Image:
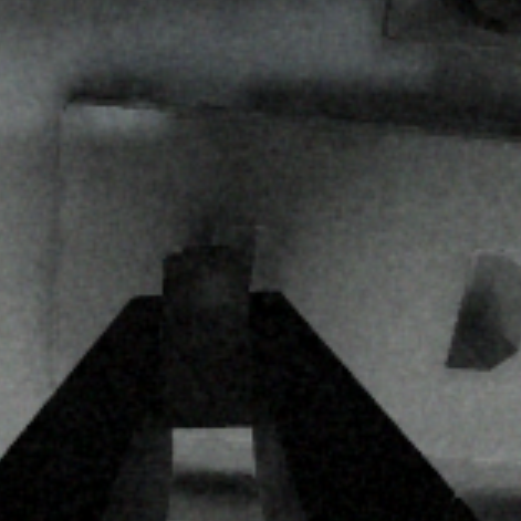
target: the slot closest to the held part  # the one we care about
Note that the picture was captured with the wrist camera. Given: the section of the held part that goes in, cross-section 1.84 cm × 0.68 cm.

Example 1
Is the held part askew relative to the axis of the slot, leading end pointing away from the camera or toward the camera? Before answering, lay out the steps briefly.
If it were straight, the held part would be seen about 24° from end-on
It's seen about 18° from end-on
Its back end leans 24 - 18 = 6° toward the camera, so its leading end points away from the camera
Answer: away
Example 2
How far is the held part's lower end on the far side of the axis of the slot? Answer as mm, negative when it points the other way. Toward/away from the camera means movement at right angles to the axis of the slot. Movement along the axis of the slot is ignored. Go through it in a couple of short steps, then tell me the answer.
Leading end at (209, 308), slot at (234, 291)
Gap along the axis ≈ 1.2 mm
Pushed straight in, it lands at (209, 305)
Its miss has a component of 9.5 px away from the camera
Scale that way ≈ 6.46 px/mm
Offset = 9.5 / 6.46 = 1.5 mm
Answer: +1.5
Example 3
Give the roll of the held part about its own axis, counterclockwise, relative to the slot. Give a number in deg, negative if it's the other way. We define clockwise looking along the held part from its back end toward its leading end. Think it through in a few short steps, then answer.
Across its leading end, its midline runs from (186, 309) to (233, 307)
Matched to the slot, that would run from (186, 306) to (233, 311)
So it's rolled about 9° counterclockwise
Answer: +9
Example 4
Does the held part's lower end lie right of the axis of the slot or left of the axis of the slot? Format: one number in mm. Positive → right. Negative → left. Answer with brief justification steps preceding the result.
Leading end at (209, 308), slot at (234, 291)
Gap along the axis ≈ 1.2 mm
Pushed straight in, it lands at (209, 305)
Its miss has a component of 27.2 px left
Scale that way ≈ 7.01 px/mm
Offset = 27.2 / 7.01 = 3.9 mm
Answer: -3.9
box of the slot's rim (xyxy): [201, 223, 270, 355]
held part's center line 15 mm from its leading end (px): (208, 347)
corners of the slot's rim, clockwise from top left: (215, 223), (270, 228), (252, 355), (201, 350)
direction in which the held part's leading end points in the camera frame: [0.07, -0.21, 0.97]
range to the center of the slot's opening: 9.5 cm
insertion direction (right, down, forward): [0.01, -0.31, 0.95]
